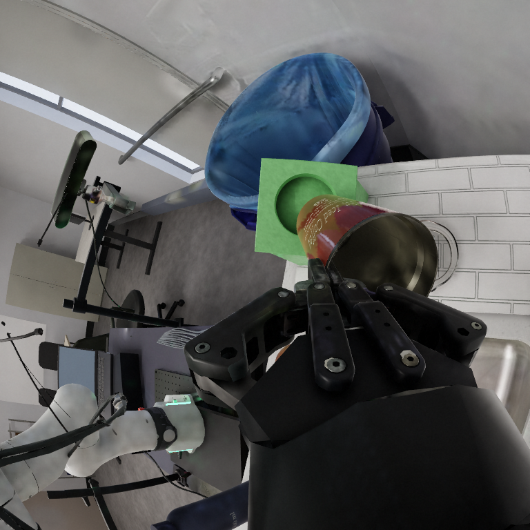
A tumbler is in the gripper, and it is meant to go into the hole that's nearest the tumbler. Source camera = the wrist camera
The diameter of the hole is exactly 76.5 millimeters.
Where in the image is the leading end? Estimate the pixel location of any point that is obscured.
(326, 224)
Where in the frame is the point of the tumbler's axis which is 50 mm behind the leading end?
(341, 237)
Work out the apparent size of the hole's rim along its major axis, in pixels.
65 px
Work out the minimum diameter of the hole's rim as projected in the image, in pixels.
63 px
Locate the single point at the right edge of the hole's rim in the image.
(338, 205)
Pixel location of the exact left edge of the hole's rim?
(274, 204)
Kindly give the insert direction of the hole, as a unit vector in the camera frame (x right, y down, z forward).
[0.14, -0.15, 0.98]
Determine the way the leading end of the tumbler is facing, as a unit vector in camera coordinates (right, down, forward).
[-0.07, -0.39, 0.92]
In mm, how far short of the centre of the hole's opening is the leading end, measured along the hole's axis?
Hard to tell from nearly end-on: roughly 0 to 29 mm. A side view would settle it.
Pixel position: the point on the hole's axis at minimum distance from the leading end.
(306, 203)
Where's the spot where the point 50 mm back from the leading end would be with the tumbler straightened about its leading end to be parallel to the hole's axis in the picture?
(331, 224)
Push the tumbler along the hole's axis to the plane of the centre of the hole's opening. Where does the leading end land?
(324, 224)
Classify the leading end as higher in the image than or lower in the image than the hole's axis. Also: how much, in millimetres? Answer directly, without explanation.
Lower, 23 mm
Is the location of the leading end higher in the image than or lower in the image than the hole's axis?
Lower
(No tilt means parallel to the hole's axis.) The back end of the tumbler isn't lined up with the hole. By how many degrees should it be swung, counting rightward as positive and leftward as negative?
-11°
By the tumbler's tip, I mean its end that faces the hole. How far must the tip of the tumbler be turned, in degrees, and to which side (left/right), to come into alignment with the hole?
11 degrees, right
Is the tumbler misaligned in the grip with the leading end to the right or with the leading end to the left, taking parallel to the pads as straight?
Left
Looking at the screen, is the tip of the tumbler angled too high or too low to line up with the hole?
Too high
